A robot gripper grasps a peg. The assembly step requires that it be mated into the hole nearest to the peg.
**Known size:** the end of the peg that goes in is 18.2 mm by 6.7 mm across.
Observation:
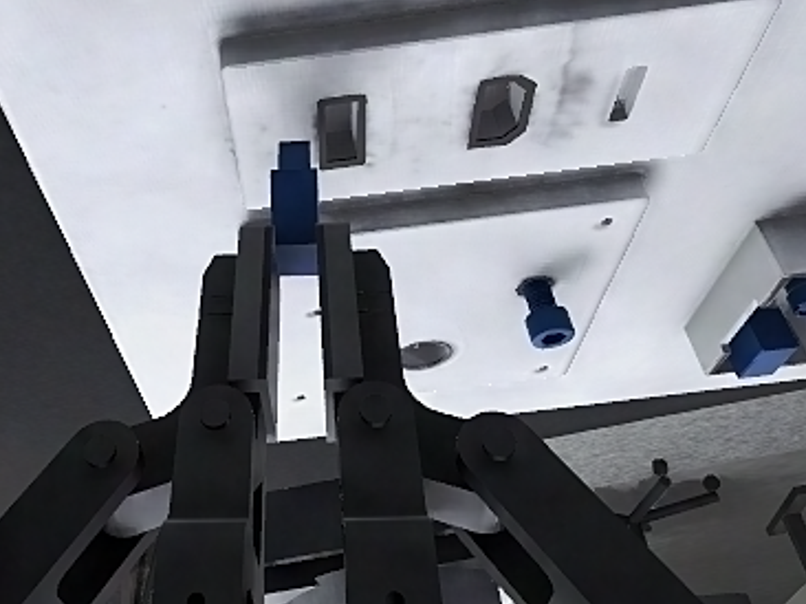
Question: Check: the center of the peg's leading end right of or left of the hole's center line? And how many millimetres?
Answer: Left, 11.6 mm
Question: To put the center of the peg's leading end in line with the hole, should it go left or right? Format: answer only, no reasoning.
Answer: Right
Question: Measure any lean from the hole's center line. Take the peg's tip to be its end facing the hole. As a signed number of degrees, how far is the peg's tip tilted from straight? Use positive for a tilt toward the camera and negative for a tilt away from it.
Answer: -7.3°
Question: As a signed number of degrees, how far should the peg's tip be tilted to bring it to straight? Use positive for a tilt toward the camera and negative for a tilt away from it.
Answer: +7.3°
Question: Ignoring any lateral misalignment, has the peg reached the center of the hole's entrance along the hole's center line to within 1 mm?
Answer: No
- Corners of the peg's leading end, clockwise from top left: (278, 141), (309, 140), (313, 200), (284, 202)
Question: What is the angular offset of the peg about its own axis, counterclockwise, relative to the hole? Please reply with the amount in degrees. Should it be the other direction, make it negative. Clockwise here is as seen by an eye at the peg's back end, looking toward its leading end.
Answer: -0.4
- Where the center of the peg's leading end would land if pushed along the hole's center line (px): (291, 137)
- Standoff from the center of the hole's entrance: 10.7 mm
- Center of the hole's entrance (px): (341, 133)
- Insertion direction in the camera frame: [-0.09, -0.81, 0.58]
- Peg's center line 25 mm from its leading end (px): (296, 257)
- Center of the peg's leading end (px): (296, 172)
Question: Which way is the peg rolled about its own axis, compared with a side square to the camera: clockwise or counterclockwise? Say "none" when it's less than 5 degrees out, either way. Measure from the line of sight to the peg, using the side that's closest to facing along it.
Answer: none
